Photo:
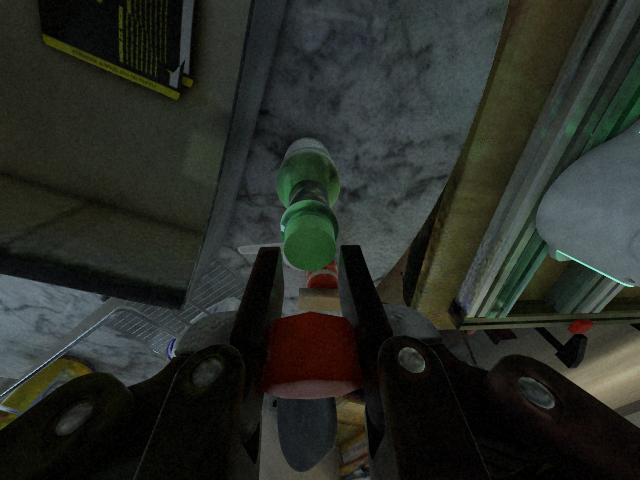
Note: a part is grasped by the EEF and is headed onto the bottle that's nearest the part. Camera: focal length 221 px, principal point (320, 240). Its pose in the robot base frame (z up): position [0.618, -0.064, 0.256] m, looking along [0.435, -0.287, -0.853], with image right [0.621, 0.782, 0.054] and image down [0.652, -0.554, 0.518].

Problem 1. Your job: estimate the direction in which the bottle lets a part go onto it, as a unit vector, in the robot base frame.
[0.00, 0.00, -1.00]
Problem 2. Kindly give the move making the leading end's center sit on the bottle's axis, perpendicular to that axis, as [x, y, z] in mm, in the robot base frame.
[-1.1, 1.1, 0.0]
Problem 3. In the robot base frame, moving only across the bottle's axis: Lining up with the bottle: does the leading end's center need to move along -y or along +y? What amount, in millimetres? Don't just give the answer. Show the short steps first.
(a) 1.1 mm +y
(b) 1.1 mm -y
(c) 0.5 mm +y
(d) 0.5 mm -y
Move right ≈ 0.2 mm, along [0.62, 0.78, 0.00]
Move to the far side ≈ -1.6 mm, along [0.78, -0.62, 0.00]
y: 0.2 × 0.78 + -1.6 × -0.62 = 1.1 mm
Final answer: a
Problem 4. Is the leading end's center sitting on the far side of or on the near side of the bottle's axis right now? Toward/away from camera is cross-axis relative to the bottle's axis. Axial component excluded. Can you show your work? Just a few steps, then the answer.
Leading end at (311, 332), bottle at (309, 250)
Gap along the axis ≈ 37.8 mm
Pushed straight on, it lands at (309, 253)
Its miss has a component of 3.1 px to the far side
Scale that way ≈ 1.97 px/mm
Offset = 3.1 / 1.97 = 1.6 mm
Final answer: far side
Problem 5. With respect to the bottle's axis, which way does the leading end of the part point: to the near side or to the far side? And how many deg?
15 degrees to the near side
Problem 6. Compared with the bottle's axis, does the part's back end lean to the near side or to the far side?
far side
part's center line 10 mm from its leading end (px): (312, 373)
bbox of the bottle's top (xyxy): [283, 227, 336, 271]
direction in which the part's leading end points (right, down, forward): [-0.04, -0.72, 0.69]
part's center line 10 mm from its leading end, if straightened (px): (312, 369)
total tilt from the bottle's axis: 15 degrees
